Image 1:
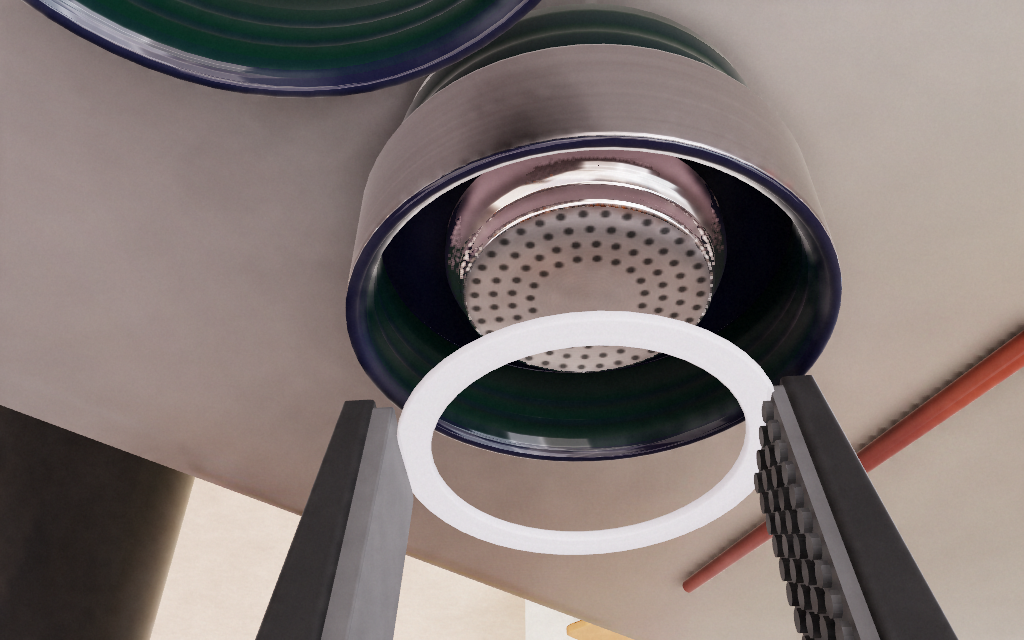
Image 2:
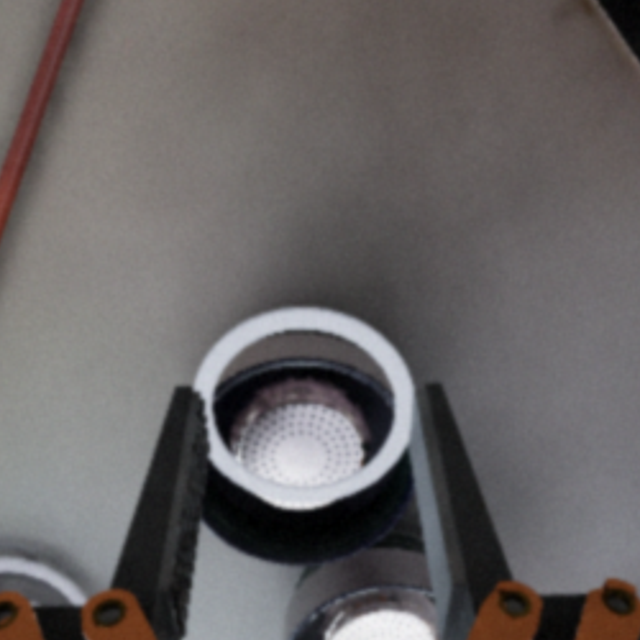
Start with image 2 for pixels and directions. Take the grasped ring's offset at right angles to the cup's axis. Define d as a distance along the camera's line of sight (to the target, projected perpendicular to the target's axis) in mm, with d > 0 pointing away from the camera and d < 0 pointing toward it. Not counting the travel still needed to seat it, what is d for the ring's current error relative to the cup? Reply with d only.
-20.9

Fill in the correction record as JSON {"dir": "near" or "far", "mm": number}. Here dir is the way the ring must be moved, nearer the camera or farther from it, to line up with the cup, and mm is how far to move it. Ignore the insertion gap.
{"dir": "far", "mm": 20.9}

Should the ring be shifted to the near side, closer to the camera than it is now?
No

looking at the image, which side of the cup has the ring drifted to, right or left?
right

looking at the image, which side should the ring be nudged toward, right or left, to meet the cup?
left

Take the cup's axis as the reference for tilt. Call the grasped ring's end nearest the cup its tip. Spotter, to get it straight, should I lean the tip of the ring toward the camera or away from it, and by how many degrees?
Away from the camera, 5°
